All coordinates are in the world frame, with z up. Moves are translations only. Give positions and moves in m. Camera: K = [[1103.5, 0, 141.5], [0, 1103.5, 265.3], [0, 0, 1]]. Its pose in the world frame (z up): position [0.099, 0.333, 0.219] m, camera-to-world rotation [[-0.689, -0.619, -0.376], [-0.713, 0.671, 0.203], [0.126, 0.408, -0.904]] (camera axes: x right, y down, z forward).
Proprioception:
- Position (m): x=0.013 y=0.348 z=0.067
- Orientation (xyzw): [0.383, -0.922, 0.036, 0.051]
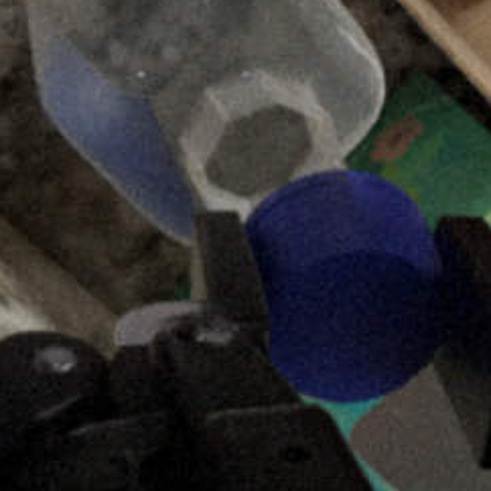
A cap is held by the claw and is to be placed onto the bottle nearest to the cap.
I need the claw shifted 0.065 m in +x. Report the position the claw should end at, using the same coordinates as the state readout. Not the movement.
x=0.078 y=0.348 z=0.067
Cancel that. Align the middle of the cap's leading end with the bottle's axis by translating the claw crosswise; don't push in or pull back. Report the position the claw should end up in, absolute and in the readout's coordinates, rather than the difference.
x=0.023 y=0.346 z=0.067
